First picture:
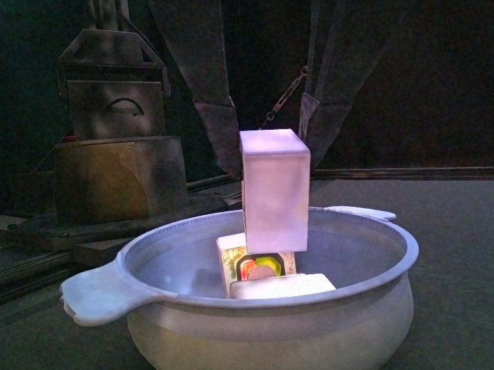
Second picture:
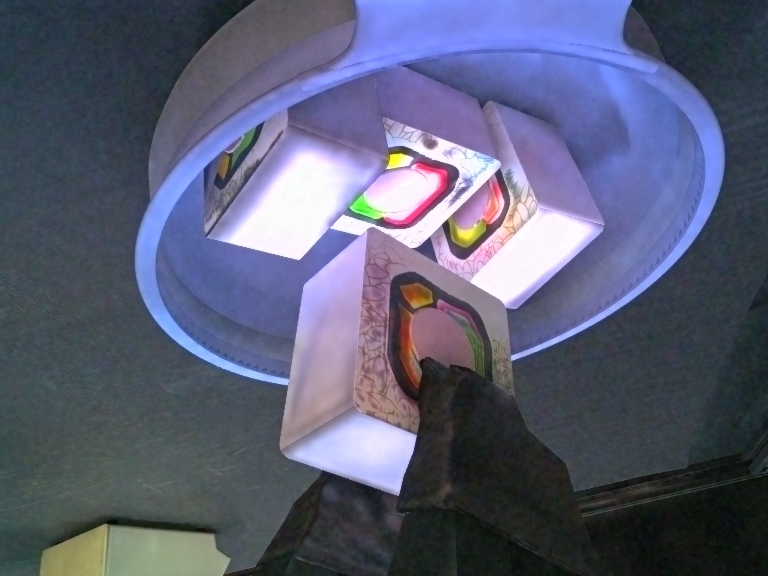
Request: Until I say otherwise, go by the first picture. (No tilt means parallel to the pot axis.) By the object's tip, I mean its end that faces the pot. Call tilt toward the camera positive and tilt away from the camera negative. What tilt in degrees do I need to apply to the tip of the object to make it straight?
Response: +13°
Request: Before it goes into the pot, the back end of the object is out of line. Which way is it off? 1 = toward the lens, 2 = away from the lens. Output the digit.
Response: 1
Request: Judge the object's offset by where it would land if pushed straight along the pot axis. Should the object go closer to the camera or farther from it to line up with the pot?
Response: Farther
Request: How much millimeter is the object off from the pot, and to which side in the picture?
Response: 3.7 mm to the right
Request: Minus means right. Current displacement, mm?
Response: -3.7 mm
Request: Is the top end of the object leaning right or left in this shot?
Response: Right.
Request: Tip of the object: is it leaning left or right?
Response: Left.
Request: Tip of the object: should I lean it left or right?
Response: Right.
